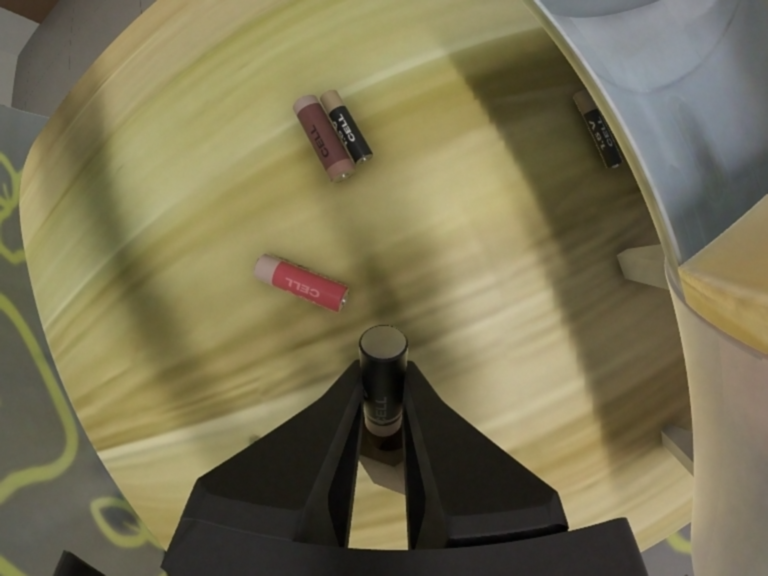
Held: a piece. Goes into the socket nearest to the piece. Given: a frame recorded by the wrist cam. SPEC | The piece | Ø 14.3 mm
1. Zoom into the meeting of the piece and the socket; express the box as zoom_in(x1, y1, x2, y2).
zoom_in(290, 320, 460, 490)
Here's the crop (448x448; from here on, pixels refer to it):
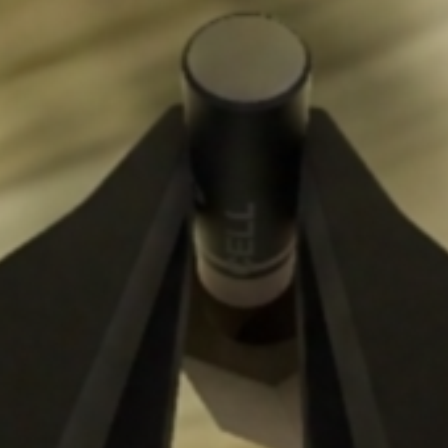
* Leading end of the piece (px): [245, 270]
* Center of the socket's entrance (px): [265, 288]
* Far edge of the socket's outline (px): [246, 239]
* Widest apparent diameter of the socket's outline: 131 px
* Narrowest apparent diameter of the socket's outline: 108 px
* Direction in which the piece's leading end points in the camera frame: [0.00, 0.77, 0.64]
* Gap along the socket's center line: 0.001 m
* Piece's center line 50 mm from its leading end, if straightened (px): [158, 41]
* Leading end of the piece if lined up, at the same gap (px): [264, 285]
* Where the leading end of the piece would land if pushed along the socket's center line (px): [246, 272]
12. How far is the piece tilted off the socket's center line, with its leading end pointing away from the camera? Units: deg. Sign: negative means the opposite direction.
7
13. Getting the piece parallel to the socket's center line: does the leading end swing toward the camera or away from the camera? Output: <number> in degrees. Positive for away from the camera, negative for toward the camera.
-7
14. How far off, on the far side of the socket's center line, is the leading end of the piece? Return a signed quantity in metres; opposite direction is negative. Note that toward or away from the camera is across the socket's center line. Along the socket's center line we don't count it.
0.004
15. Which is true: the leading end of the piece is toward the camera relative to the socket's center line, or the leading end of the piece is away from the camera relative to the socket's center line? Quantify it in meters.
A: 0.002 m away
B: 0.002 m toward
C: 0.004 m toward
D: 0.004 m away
D
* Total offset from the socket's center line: 0.004 m
